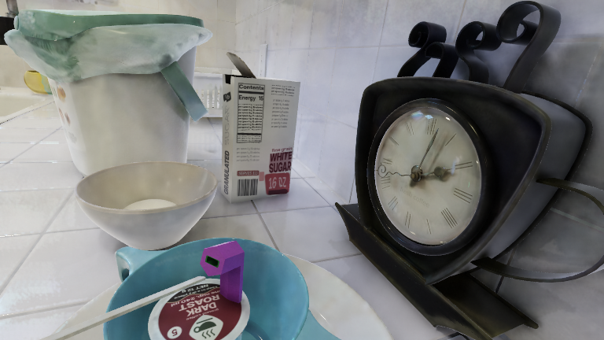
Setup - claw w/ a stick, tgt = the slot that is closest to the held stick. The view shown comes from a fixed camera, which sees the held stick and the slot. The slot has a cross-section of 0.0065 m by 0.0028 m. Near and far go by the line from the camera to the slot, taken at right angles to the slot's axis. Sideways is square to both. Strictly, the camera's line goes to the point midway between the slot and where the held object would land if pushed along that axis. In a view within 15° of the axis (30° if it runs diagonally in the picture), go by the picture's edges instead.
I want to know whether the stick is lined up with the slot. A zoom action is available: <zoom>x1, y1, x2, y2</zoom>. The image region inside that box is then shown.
<zoom>130, 240, 230, 340</zoom>
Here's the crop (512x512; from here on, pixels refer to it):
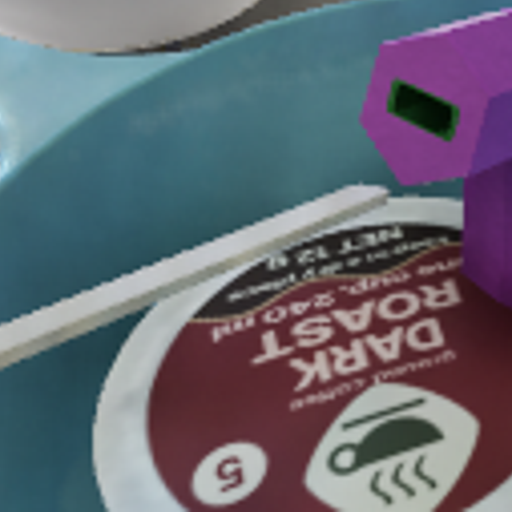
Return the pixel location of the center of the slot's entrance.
(422, 109)
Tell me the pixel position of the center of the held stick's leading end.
(373, 193)
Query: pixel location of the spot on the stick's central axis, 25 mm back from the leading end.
(133, 290)
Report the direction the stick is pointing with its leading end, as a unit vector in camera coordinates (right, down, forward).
[0.43, 0.04, 0.90]
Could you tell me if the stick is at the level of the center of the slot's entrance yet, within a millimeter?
Yes
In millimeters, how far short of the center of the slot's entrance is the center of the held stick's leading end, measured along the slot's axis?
1 mm
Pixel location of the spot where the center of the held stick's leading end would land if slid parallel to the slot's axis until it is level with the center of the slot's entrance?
(377, 191)
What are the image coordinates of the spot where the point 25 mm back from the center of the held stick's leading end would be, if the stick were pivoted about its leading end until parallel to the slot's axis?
(152, 286)
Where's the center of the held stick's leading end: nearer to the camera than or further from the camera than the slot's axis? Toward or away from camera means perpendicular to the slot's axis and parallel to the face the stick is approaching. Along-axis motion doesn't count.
Further
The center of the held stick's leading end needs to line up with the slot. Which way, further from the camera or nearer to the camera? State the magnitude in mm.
Nearer, 8 mm
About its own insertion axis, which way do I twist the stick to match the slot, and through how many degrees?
Clockwise, through 19 degrees.
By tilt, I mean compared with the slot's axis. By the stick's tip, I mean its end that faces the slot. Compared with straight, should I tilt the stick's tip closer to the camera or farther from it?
Farther from the camera.
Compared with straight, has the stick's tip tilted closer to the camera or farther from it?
Closer to the camera.
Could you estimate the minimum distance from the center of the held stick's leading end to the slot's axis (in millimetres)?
9 mm
